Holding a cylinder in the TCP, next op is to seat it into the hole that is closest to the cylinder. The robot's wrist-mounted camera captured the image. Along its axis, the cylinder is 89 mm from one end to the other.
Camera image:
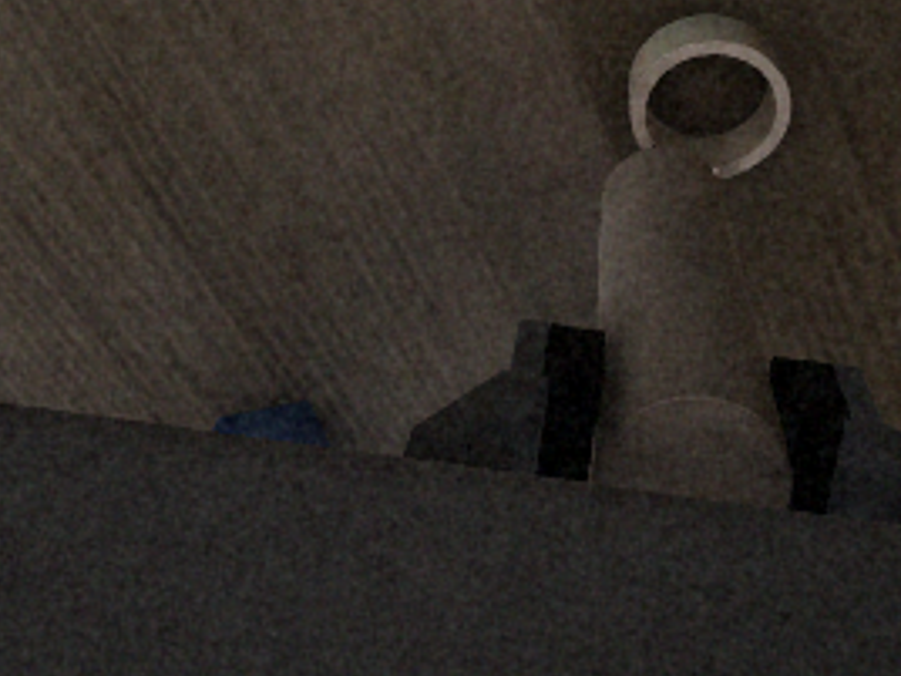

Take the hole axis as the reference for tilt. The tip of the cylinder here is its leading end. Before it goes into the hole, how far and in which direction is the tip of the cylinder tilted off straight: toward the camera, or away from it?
11° away from the camera

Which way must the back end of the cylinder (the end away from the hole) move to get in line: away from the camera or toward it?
Away from the camera

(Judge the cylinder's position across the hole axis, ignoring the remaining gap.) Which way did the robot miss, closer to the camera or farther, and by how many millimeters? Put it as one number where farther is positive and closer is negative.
+14.8 mm

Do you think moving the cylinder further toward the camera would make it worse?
No

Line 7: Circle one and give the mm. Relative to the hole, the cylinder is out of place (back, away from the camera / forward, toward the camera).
Back, away from the camera, 14.8 mm

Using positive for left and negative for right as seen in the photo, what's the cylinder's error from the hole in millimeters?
+14.9 mm
